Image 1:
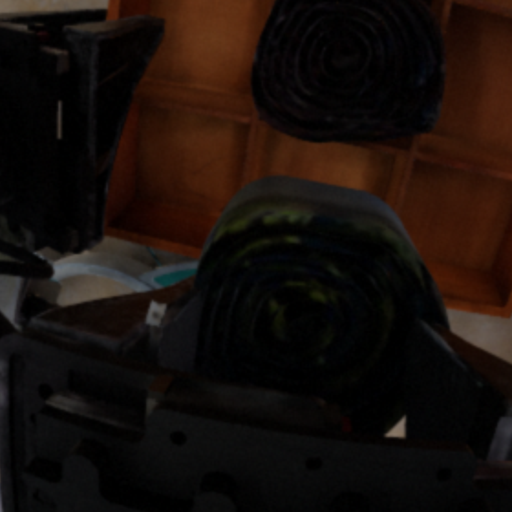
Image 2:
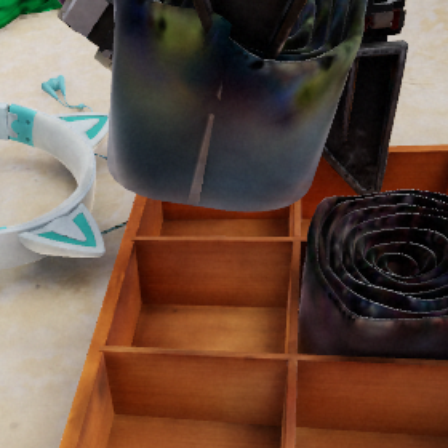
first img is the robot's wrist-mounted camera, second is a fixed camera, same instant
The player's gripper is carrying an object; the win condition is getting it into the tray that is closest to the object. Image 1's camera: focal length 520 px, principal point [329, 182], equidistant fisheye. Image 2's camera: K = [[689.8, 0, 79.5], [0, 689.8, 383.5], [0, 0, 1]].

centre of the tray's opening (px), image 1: [318, 210]
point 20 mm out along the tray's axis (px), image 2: [201, 257]
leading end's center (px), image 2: [211, 149]
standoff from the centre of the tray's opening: 74.5 mm

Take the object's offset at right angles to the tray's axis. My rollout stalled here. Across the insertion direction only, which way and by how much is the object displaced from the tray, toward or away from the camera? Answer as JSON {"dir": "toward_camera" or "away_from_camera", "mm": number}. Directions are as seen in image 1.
{"dir": "toward_camera", "mm": 5.1}

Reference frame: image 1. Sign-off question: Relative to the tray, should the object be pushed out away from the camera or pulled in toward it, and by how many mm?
Out away from the camera, 5.1 mm
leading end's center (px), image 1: [309, 274]
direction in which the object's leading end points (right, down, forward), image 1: [-0.03, -0.20, 0.98]
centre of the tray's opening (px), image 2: [203, 291]
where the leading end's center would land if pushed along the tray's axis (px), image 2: [213, 292]

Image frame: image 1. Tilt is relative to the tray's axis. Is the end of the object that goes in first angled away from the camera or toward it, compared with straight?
away

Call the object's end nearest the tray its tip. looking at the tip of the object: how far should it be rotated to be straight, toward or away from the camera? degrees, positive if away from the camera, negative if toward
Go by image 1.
-11°
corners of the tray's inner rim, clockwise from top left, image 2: [133, 240], [293, 241], [289, 355], [103, 346]
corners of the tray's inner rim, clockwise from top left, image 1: [256, 125], [408, 156], [373, 285], [237, 258]
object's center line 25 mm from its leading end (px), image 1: [308, 299]
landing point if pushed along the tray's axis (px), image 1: [321, 202]

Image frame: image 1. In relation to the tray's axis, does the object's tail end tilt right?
yes

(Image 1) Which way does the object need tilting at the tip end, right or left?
Right
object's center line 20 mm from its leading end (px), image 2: [220, 103]

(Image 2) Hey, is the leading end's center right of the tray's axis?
yes

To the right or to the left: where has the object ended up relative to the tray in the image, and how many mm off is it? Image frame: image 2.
To the right, 5.0 mm

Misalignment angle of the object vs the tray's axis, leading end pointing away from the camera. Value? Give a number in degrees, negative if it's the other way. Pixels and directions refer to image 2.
4

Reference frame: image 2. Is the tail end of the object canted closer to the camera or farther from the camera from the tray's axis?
closer
